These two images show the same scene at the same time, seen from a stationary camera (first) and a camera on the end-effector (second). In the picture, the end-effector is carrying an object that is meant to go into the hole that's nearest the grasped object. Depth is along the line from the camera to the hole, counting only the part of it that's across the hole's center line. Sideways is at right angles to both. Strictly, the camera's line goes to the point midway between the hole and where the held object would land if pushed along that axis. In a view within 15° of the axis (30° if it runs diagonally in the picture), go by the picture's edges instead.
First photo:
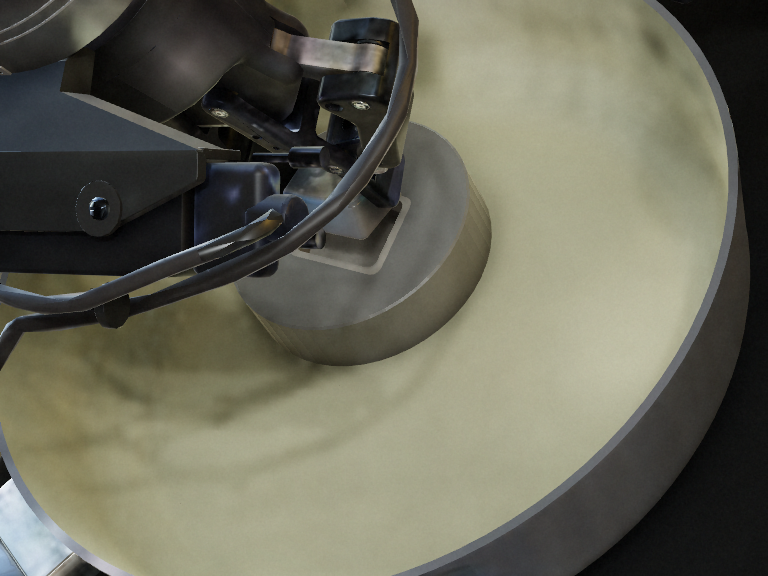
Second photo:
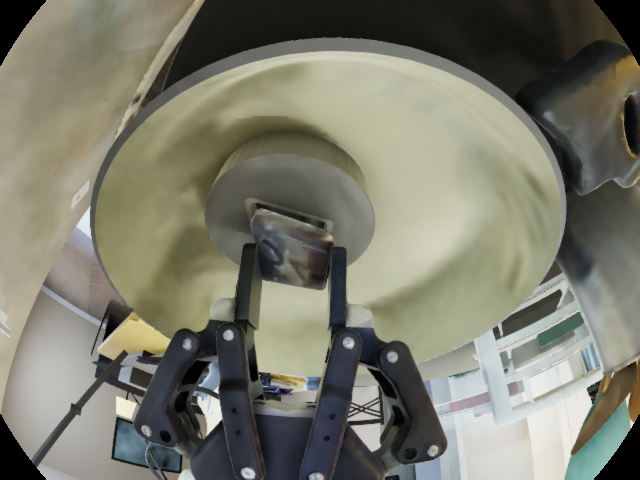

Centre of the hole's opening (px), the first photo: [346, 219]
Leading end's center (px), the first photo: [344, 206]
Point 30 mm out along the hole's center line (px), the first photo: [314, 170]
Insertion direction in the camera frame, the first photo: [0.37, 0.56, 0.75]
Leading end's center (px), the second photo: [292, 243]
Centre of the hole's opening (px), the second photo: [287, 232]
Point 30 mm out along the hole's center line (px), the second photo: [283, 277]
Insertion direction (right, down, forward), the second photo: [-0.01, -0.73, 0.68]
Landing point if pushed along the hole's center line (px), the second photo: [293, 232]
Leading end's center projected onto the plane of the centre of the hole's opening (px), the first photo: [353, 219]
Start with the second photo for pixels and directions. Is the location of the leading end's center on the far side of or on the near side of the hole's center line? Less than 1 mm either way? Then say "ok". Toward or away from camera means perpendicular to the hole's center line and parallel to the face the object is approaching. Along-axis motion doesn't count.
ok
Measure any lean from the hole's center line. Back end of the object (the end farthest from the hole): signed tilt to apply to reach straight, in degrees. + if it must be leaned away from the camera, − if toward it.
18°
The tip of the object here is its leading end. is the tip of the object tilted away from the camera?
yes
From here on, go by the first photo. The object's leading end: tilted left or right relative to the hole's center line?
Left
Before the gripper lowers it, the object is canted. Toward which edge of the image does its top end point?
Right
